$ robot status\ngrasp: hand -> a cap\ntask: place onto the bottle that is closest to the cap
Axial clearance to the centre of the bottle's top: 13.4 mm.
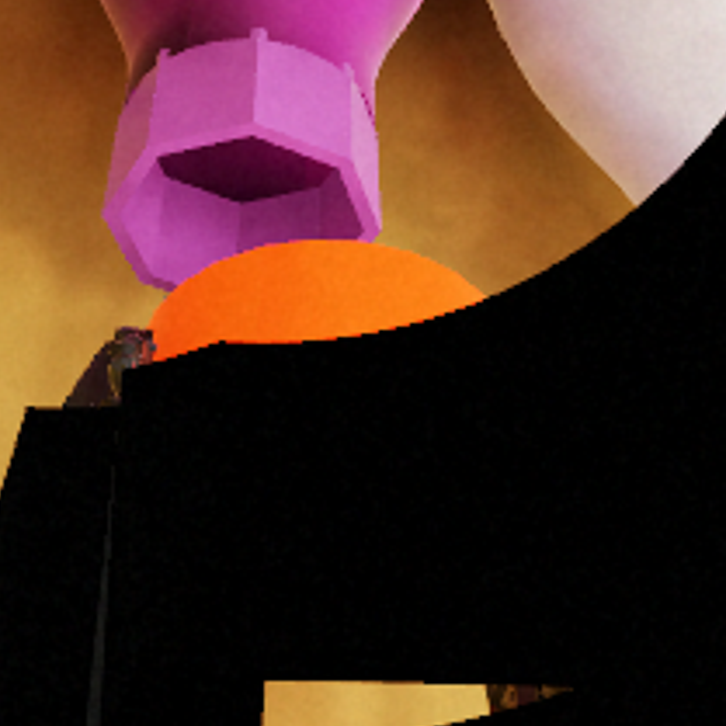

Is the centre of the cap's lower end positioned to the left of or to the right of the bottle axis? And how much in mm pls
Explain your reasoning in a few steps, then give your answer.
Leading end at (325, 362), bottle at (242, 223)
Gap along the axis ≈ 13.4 mm
Pushed straight on, it lands at (325, 234)
Its miss has a component of 83.2 px to the right
Scale that way ≈ 11.11 px/mm
Offset = 83.2 / 11.11 = 7.5 mm
=> 7.5 mm right
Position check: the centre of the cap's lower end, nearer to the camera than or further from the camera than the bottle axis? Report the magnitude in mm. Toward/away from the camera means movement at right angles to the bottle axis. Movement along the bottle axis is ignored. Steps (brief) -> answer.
Leading end at (325, 362), bottle at (242, 223)
Gap along the axis ≈ 13.4 mm
Pushed straight on, it lands at (325, 234)
Its miss has a component of 10.0 px further from the camera
Scale that way ≈ 7.6 px/mm
Offset = 10.0 / 7.6 = 1.3 mm
=> 1.3 mm further
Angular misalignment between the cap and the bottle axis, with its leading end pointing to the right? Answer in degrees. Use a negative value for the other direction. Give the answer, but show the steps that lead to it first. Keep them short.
Leading end at (325, 362)
10 mm back along its center line: (324, 476)
If it were straight, that would be at (325, 476)
The difference has a component of 0.9 px to the left
At about 13.13 px/mm, that's 0.9 / 13.13 = 0.1 mm
Its tail end leans asin(0.1 / 10) = 1° that way, so its leading end points to the right
=> 1
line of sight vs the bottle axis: 49°
